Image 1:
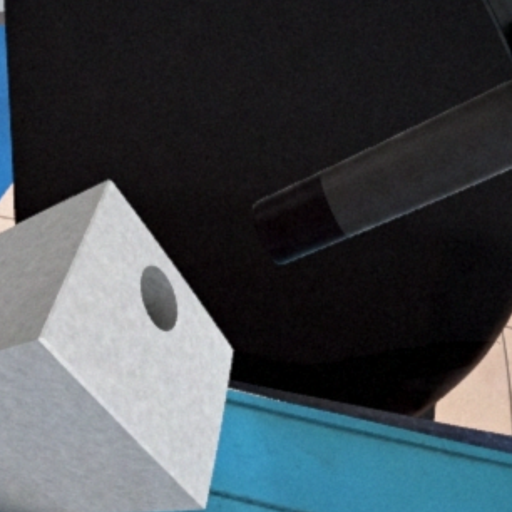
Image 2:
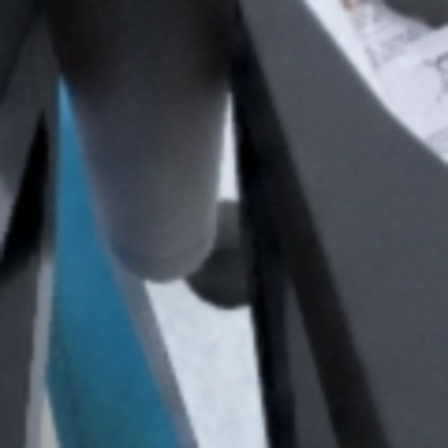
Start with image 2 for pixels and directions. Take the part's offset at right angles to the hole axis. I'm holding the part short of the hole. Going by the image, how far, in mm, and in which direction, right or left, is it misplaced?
10.6 mm, left
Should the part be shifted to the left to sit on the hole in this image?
No
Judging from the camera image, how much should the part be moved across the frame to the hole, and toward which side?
10.6 mm toward the right
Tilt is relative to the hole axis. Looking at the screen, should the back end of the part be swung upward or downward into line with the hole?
upward
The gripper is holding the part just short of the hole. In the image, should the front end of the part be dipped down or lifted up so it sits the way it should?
down
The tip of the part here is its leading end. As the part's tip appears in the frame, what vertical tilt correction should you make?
Tip tilted down
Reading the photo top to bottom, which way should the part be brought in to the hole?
Toward the top
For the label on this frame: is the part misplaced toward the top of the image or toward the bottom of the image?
Bottom
